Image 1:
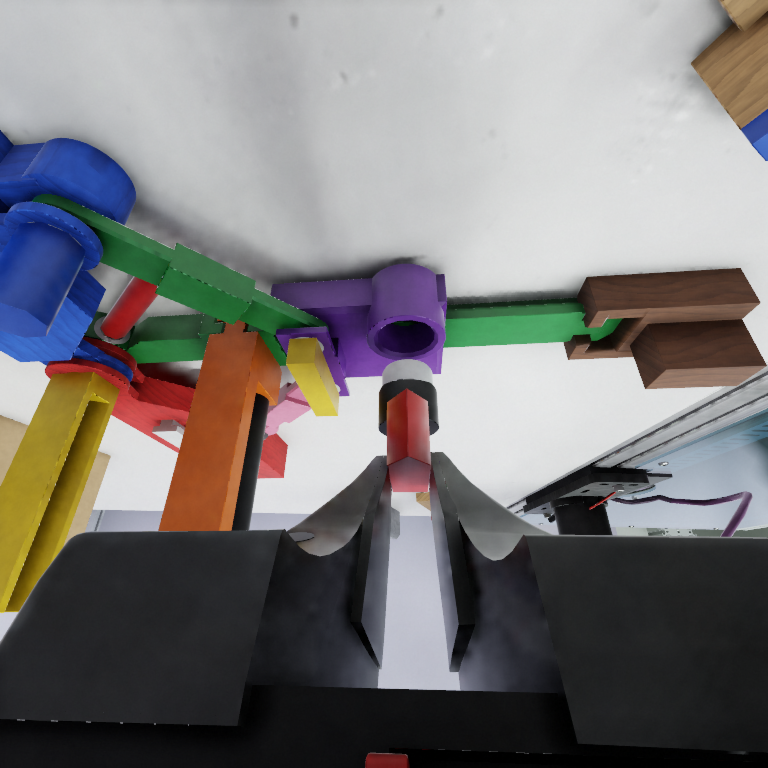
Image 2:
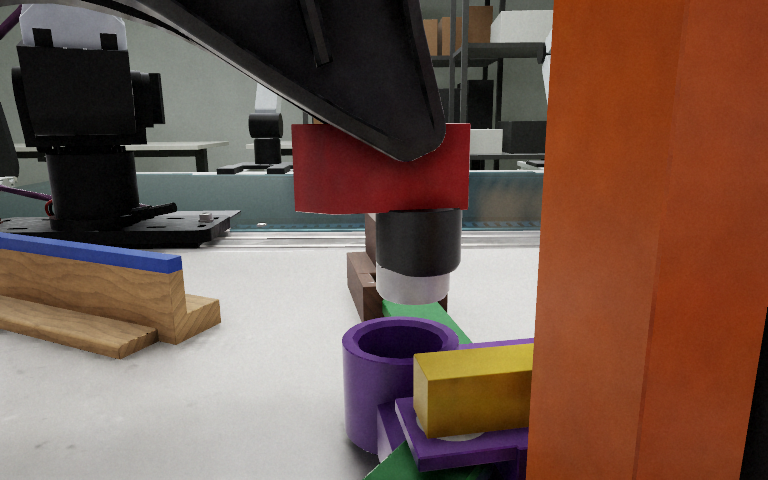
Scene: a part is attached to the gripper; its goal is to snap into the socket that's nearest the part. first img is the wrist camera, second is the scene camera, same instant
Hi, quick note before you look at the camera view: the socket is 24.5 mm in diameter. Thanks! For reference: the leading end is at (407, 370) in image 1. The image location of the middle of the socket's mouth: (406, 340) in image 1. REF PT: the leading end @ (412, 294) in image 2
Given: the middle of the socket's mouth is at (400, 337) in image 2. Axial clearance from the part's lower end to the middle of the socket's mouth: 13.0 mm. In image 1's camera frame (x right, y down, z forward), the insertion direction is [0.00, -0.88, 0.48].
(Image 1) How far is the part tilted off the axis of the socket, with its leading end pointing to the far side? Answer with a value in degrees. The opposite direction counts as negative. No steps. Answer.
0
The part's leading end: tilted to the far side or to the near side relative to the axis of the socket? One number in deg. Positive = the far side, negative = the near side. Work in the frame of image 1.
0
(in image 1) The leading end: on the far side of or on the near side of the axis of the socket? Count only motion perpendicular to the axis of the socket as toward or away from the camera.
far side
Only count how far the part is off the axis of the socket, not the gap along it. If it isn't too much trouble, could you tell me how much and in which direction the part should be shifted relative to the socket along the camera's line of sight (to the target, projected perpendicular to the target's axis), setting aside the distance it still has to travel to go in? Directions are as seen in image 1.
3.7 mm toward the camera
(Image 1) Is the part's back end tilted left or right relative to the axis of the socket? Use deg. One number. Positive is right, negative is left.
0
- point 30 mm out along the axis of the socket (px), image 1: (407, 403)
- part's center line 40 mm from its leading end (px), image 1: (409, 462)
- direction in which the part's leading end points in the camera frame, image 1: [0.01, -0.88, 0.47]
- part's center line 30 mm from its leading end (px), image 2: (413, 190)
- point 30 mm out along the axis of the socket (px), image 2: (400, 236)
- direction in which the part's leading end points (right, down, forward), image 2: [0.01, 0.97, 0.23]
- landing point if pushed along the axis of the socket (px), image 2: (412, 336)
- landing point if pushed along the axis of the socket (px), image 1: (406, 345)
